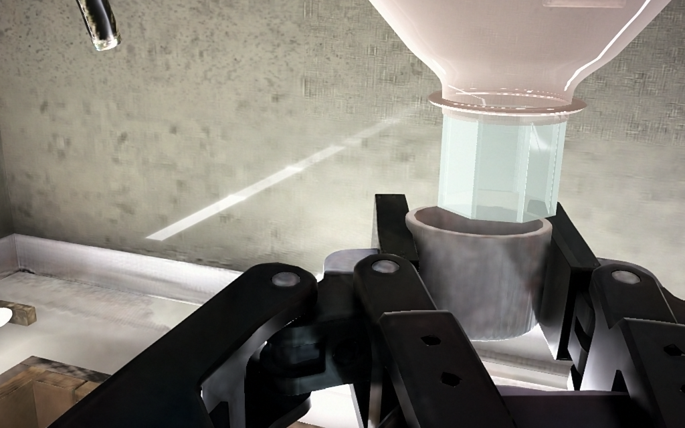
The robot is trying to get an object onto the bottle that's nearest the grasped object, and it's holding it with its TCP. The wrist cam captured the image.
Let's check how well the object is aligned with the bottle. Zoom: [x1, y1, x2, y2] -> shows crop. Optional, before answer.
[340, 100, 630, 390]
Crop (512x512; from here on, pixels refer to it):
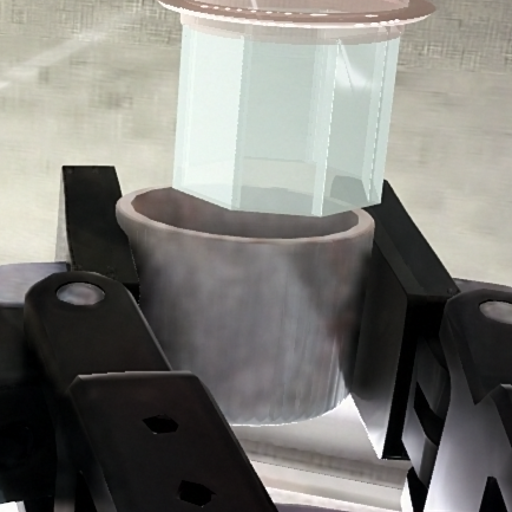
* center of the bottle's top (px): (273, 183)
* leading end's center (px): (243, 207)
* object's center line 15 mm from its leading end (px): (233, 320)
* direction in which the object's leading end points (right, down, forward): [0.04, -0.97, -0.24]
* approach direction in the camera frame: [0.02, -0.95, -0.30]
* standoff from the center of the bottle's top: 2.8 mm
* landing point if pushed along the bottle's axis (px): (245, 186)
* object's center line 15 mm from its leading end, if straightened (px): (234, 317)

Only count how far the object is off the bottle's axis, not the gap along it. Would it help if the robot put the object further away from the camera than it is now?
Yes

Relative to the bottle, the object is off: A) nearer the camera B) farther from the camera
A

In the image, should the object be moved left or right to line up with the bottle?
Right

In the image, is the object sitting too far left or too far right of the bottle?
Left

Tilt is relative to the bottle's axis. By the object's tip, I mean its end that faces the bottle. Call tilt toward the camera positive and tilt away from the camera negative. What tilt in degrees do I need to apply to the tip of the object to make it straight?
+4°

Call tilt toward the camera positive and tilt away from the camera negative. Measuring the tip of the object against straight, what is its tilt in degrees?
-4°

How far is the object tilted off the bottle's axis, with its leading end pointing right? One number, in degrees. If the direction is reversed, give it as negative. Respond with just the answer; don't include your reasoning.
0
